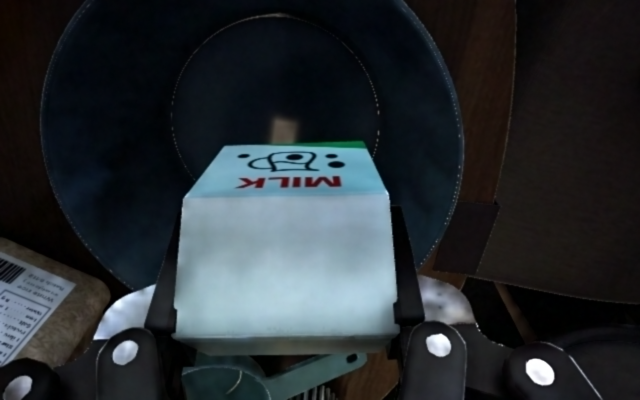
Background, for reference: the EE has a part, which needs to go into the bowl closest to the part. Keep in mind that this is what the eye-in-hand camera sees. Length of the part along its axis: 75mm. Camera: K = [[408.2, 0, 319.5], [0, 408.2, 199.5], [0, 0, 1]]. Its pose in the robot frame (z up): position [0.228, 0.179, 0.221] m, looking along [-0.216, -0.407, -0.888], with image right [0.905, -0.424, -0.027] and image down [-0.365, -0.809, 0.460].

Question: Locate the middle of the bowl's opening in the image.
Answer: (253, 179)
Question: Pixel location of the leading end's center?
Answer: (296, 204)
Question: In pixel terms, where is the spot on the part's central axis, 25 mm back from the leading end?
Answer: (294, 234)
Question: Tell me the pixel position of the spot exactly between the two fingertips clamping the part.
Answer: (292, 221)
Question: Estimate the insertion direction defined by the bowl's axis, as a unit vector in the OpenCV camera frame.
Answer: [0.03, -0.46, 0.89]
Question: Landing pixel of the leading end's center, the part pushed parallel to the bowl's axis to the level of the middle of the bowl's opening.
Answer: (299, 189)
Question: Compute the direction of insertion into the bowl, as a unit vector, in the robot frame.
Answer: [0.00, 0.00, -1.00]
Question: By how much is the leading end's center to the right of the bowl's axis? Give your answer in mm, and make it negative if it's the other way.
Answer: 19.7
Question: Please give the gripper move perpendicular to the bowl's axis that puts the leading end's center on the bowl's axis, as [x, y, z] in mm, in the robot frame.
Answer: [-15.3, 12.4, 0.0]
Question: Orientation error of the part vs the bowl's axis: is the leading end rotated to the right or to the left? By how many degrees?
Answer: 1° left
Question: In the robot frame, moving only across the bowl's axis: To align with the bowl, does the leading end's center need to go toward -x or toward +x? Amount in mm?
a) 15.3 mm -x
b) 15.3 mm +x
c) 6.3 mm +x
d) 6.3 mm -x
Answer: a
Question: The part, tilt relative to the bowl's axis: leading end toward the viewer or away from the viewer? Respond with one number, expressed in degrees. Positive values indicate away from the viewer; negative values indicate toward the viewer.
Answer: 5
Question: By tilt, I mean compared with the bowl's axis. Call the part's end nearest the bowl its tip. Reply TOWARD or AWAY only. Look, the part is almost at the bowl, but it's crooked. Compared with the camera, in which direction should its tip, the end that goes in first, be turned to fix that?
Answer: TOWARD
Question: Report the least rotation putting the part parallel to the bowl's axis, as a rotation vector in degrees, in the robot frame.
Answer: [4, -4, 0]
